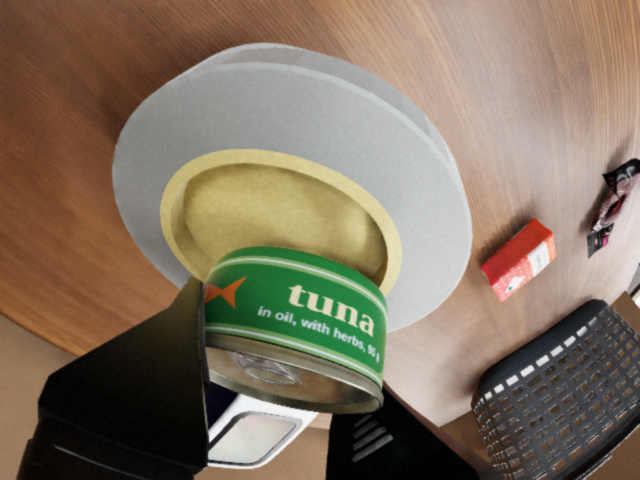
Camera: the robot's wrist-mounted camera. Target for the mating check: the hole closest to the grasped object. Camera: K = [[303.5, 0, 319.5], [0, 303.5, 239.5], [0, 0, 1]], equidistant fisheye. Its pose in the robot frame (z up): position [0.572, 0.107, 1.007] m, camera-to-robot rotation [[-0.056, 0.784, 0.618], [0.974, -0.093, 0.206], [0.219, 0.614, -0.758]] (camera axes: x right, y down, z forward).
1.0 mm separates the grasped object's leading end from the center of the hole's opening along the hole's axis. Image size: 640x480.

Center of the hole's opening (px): (272, 258)
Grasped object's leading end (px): (296, 301)
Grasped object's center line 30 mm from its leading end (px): (277, 372)
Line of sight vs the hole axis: 55 degrees
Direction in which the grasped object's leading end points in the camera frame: [0.19, -0.74, 0.64]
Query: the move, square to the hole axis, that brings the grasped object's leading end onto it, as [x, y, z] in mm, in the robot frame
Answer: [-24.1, -8.8, 0.9]
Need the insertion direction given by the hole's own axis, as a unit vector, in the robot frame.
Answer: [-0.17, 0.37, -0.91]
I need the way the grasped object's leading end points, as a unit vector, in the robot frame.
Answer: [-0.20, 0.39, -0.90]
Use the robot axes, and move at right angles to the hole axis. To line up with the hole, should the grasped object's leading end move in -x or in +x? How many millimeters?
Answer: -x, 24.1 mm
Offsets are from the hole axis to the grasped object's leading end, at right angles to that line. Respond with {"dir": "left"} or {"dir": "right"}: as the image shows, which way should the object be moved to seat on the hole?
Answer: {"dir": "left"}
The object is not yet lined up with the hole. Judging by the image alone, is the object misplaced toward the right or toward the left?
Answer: Toward the right
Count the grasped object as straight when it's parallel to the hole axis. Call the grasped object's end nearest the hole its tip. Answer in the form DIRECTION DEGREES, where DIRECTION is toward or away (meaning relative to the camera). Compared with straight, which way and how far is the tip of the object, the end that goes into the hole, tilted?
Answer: toward 2
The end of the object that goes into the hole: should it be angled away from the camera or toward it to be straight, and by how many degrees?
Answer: Away from the camera, 2°
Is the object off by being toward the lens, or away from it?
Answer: Away from the lens, 22.1 mm.
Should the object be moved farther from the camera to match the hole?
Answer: No
